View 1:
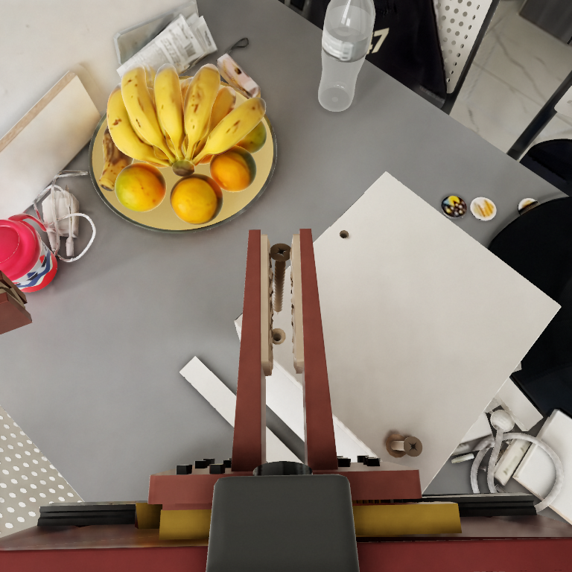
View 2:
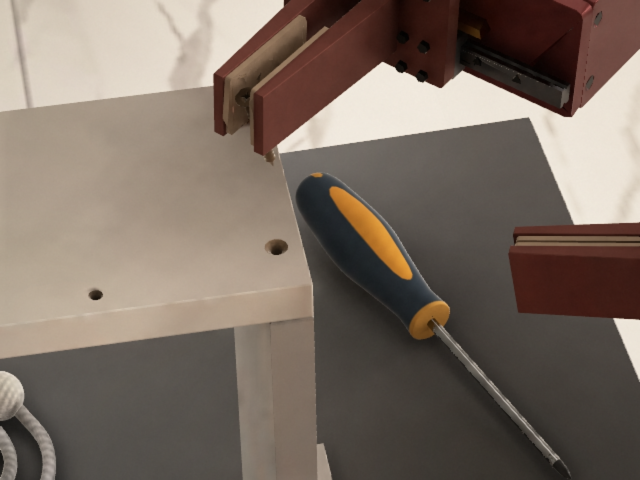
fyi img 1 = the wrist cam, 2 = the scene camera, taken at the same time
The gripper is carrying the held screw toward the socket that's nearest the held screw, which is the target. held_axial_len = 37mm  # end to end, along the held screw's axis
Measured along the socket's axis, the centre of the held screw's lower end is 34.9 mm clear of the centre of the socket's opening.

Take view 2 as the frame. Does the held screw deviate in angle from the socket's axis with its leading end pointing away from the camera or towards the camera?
away

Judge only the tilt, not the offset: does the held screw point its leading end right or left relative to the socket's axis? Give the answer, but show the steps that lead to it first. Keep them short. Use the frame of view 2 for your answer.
Leading end at [273, 166]
30 mm back along its center line: [251, 109]
If it were straight, that would be at [270, 91]
The difference has a component of 19.6 px left
At about 3.28 px/mm, that's 19.6 / 3.28 = 6.0 mm
Its top leans asin(6.0 / 30) = 12° that way, so its leading end points right
So: right
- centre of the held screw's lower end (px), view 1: [277, 315]
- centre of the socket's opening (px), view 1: [277, 336]
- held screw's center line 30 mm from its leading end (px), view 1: [280, 265]
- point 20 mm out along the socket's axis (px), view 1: [278, 325]
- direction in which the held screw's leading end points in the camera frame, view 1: [-0.05, 0.59, 0.80]
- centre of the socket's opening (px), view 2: [276, 247]
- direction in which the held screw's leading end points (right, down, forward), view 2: [0.21, 0.55, 0.81]
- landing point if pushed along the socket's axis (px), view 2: [276, 248]
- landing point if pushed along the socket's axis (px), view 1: [276, 335]
